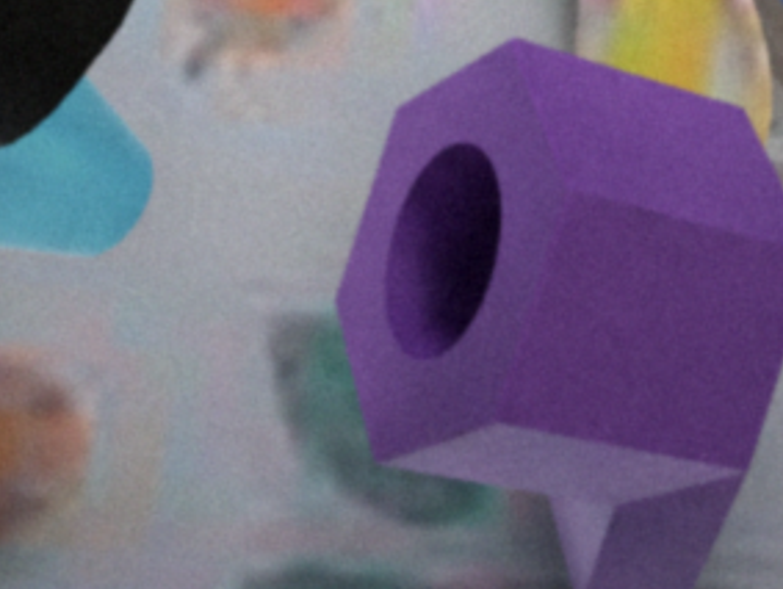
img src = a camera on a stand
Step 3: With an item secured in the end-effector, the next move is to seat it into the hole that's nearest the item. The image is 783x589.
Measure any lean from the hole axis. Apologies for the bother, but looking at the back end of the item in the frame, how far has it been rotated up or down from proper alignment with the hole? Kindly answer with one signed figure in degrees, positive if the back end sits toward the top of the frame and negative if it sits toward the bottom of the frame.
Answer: +13°
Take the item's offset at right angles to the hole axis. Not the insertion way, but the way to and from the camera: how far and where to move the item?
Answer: 1.9 mm farther from the camera
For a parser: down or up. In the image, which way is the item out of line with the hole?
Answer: down
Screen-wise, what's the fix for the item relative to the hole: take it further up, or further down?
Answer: Take it further up on the screen.
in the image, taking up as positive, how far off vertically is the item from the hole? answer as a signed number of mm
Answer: -2.8 mm
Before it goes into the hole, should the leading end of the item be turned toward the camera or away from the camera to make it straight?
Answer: toward
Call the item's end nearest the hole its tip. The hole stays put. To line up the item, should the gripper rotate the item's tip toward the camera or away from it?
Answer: Rotate the tip 9° toward the camera.
